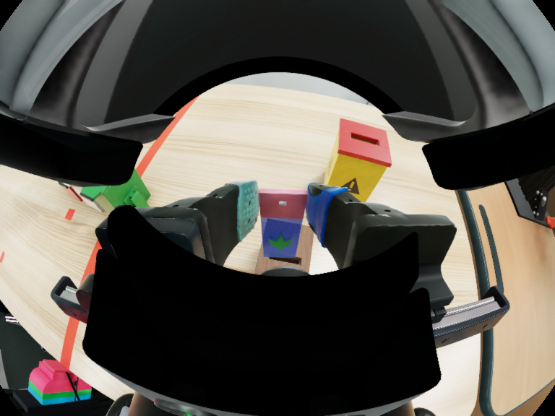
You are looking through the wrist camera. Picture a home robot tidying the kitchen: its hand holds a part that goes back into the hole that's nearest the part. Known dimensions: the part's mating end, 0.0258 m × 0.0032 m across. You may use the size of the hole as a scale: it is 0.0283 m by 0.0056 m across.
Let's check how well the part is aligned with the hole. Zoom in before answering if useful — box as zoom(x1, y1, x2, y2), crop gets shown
zoom(220, 160, 350, 290)
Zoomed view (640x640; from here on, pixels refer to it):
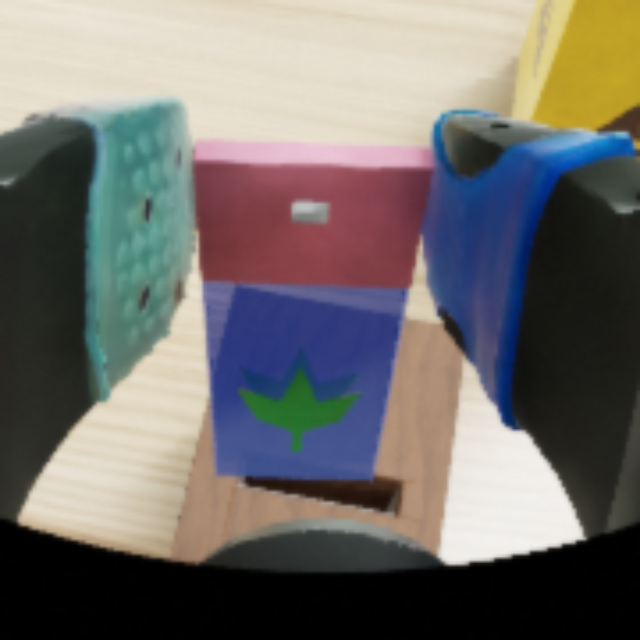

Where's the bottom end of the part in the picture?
(294, 470)

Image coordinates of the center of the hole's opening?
(319, 483)

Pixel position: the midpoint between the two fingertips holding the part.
(311, 136)

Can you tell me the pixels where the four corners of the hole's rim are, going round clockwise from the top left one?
(243, 452), (402, 482), (397, 515), (236, 484)

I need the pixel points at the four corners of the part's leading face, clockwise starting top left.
(216, 458), (373, 463), (373, 481), (215, 476)

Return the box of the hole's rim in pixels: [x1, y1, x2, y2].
[236, 452, 402, 515]

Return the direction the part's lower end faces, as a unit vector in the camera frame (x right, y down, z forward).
[-0.02, 0.62, 0.78]

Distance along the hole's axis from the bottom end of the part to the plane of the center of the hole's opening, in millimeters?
15.8 mm

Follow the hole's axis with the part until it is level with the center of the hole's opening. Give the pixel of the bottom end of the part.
(288, 501)

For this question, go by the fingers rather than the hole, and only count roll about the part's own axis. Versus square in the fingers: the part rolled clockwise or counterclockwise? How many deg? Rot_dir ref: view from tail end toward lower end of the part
0°

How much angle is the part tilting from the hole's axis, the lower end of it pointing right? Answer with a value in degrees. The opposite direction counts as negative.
3

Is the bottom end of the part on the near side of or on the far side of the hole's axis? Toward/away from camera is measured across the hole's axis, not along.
near side

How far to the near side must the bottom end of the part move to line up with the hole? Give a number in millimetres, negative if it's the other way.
-4.5

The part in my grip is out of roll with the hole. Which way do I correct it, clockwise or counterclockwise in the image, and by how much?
Clockwise, by 9°.

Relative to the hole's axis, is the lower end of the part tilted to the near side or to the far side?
near side

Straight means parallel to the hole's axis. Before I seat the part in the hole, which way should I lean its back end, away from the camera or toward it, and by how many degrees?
Toward the camera, by 6 degrees.
